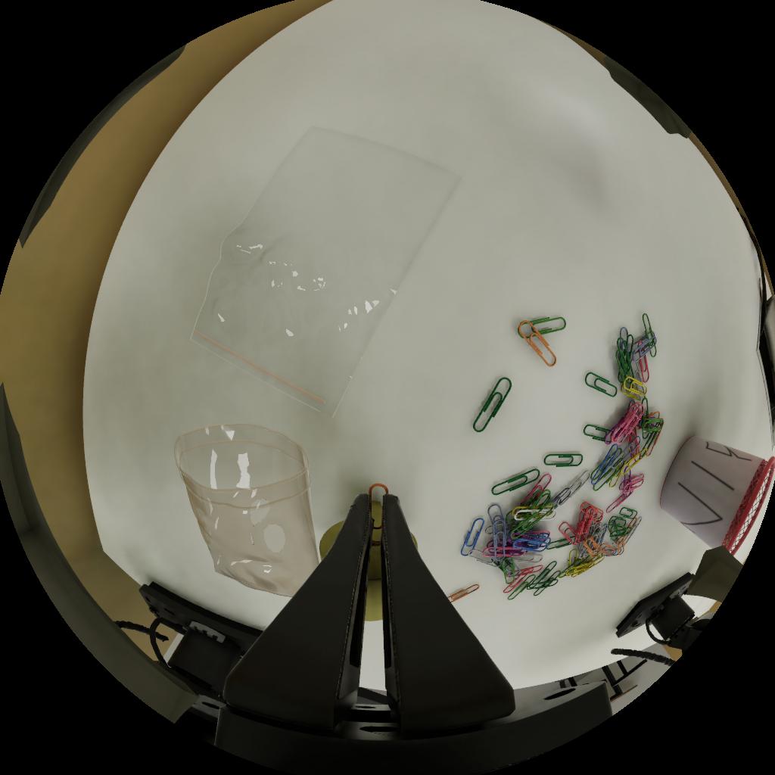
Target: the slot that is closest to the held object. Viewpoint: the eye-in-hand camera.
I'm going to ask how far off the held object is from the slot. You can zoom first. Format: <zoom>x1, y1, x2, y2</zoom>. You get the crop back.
<zoom>310, 470, 420, 580</zoom>
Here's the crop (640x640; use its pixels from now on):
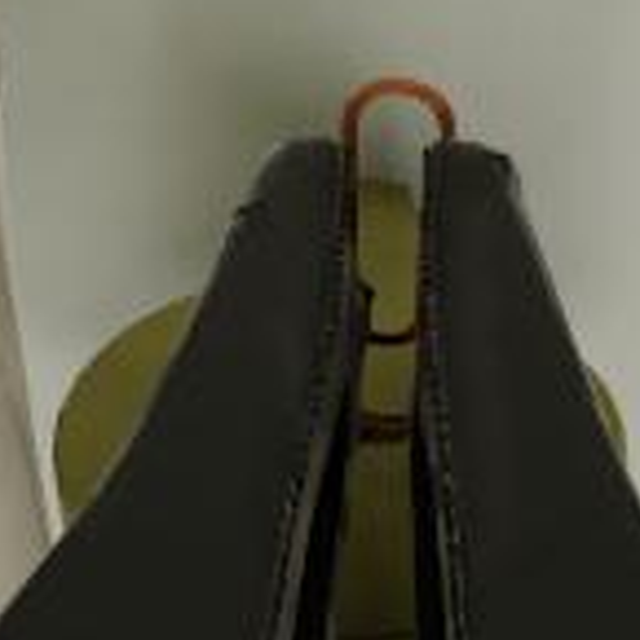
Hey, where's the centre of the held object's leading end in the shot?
x=383, y=424
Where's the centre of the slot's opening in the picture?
x=339, y=430
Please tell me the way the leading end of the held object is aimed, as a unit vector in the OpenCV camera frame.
[-0.04, 0.96, 0.28]
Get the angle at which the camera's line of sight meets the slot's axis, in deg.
48°
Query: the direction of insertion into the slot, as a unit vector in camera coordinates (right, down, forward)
[-0.03, 0.99, 0.17]
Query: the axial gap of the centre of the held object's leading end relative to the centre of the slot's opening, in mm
5.3 mm
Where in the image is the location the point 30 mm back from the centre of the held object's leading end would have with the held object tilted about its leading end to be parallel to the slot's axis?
x=389, y=66
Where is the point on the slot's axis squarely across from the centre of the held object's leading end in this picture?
x=339, y=379
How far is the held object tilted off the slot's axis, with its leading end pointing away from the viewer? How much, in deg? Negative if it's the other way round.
+6
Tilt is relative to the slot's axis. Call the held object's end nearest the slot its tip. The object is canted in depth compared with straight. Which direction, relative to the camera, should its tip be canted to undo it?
Toward the camera
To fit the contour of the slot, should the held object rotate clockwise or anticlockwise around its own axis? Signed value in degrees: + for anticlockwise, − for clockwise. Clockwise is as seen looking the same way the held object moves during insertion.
+2
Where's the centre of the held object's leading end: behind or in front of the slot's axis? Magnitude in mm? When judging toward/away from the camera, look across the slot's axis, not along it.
In front, 5.0 mm
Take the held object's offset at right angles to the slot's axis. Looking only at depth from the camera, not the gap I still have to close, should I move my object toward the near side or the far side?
Toward the far side.
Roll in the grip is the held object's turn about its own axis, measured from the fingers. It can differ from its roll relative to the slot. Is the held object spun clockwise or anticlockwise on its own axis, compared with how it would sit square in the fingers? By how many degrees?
Clockwise, 3°
